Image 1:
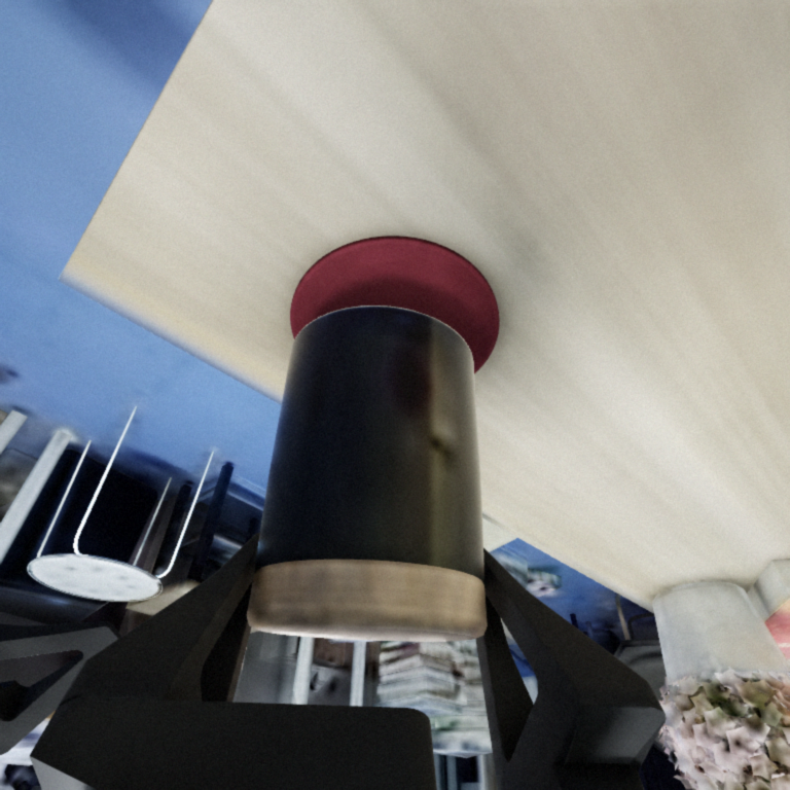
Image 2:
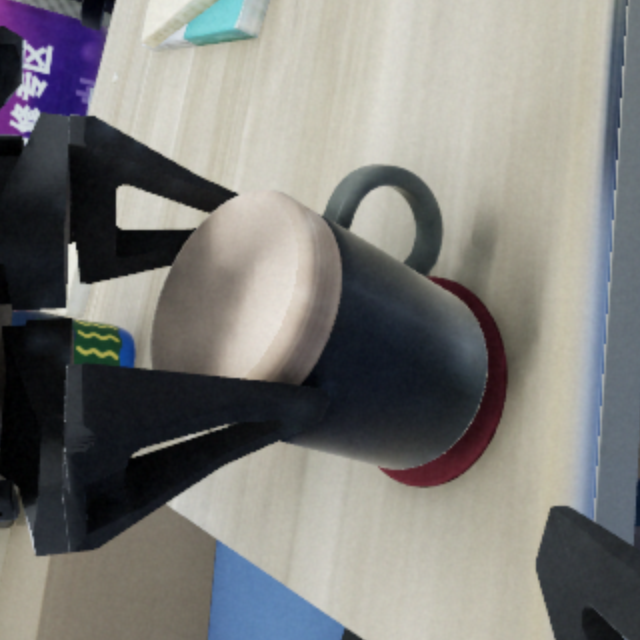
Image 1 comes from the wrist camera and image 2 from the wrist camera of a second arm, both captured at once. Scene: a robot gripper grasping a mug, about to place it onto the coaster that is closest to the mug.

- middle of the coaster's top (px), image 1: (395, 332)
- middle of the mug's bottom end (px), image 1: (382, 365)
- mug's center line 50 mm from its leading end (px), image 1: (376, 474)
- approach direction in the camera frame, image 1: [0.02, -0.75, 0.66]
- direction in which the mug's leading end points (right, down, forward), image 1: [0.03, -0.86, 0.50]
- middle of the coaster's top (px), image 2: (415, 376)
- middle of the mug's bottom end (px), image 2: (403, 373)
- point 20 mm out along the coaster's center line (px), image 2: (383, 370)
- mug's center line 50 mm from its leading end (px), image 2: (329, 340)
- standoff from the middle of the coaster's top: 15.2 mm
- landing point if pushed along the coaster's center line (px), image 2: (427, 378)
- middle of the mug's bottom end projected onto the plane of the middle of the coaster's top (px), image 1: (383, 341)
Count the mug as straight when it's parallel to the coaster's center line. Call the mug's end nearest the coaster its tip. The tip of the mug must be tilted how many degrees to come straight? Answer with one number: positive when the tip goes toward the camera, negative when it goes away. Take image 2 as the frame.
+8°
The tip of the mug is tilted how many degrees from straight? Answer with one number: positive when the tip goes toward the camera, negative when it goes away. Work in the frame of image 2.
-8°
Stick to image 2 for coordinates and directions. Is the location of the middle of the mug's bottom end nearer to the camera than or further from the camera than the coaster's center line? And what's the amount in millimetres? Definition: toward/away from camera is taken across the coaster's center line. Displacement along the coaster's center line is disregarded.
nearer, 7.6 mm
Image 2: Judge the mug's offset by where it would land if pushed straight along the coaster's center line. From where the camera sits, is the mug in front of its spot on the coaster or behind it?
in front
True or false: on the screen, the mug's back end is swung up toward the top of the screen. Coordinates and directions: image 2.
True
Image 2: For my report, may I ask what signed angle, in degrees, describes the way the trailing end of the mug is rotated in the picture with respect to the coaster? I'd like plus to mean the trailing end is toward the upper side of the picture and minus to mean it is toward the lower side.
+8°
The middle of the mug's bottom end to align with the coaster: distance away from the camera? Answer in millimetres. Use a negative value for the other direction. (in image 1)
-5.6
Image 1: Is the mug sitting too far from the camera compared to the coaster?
Yes
